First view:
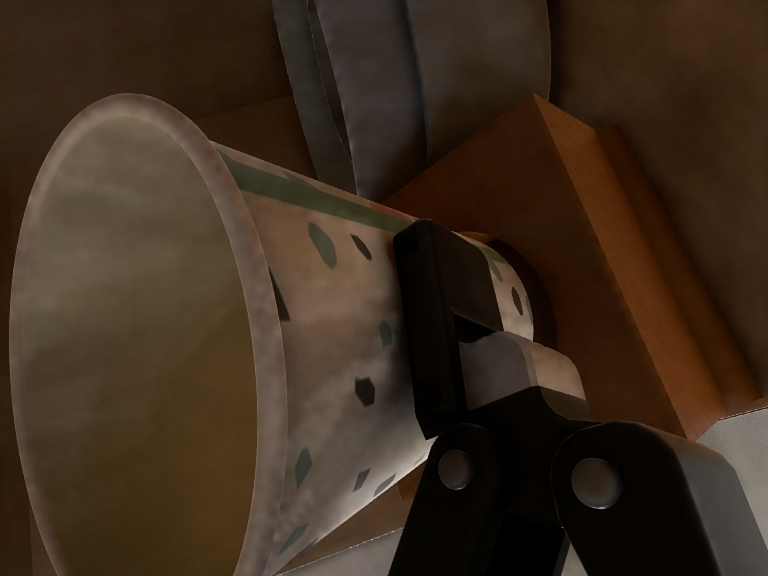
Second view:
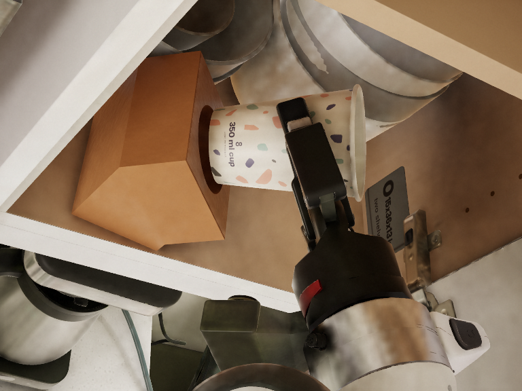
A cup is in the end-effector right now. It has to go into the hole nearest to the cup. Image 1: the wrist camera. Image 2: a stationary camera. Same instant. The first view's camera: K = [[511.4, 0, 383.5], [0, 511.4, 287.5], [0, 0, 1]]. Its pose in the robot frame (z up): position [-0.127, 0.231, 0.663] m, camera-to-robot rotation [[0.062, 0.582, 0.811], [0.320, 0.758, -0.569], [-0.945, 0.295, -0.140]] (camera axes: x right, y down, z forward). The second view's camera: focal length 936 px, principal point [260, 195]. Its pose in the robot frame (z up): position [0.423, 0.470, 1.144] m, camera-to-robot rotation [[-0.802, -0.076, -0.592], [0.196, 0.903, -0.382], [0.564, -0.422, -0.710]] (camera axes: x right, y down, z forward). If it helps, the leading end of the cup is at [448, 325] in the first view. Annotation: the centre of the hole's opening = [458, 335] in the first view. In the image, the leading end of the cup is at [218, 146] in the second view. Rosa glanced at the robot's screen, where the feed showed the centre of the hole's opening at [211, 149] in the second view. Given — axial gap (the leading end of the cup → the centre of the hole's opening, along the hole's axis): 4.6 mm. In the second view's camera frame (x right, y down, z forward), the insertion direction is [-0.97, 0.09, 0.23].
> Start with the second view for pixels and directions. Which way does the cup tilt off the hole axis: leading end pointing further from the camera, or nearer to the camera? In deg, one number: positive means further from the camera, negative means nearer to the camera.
-1
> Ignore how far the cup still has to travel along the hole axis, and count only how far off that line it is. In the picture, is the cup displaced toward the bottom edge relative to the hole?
No
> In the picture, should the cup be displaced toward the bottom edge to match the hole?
Yes
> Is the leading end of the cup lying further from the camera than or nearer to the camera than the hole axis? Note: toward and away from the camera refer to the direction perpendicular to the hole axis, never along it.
Further
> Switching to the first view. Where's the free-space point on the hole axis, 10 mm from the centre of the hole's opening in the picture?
[441, 337]
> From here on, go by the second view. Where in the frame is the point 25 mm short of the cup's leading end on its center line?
[249, 145]
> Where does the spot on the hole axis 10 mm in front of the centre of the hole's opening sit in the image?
[224, 148]
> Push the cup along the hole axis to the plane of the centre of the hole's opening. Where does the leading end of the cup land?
[212, 146]
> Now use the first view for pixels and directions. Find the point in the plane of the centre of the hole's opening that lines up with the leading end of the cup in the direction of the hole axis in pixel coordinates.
[456, 325]
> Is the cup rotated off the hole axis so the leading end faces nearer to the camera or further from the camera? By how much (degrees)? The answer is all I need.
5 degrees further
